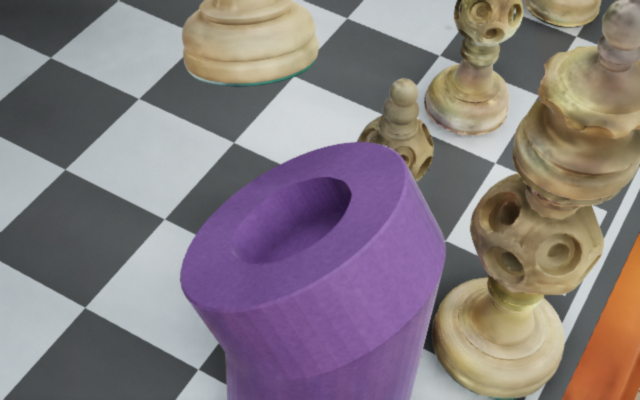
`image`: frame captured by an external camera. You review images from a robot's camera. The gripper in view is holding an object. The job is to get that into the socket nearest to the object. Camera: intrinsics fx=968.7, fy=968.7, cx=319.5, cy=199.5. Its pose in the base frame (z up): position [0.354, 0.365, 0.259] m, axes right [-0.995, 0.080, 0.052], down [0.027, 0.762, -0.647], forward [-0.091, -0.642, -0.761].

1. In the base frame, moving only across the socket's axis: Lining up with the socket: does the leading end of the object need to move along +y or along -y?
+y
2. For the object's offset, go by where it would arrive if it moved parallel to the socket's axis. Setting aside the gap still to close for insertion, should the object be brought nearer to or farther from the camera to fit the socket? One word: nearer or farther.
nearer
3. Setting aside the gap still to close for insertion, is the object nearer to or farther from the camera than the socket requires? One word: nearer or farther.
farther
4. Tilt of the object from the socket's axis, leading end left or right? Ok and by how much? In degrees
Left, 22°
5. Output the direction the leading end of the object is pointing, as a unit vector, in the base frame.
[-0.10, 0.35, -0.93]
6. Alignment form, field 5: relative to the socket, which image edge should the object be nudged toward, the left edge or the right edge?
Left edge
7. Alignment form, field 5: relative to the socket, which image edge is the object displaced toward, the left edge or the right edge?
Right edge
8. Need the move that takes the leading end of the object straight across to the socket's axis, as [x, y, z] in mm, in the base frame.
[9.2, 5.4, -3.1]
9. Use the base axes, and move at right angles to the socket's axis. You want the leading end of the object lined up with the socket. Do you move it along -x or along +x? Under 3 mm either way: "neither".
+x
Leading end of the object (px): (252, 62)
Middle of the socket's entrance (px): (290, 219)
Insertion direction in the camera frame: [0.45, 0.76, 0.47]
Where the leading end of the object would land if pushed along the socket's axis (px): (327, 192)
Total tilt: 22°
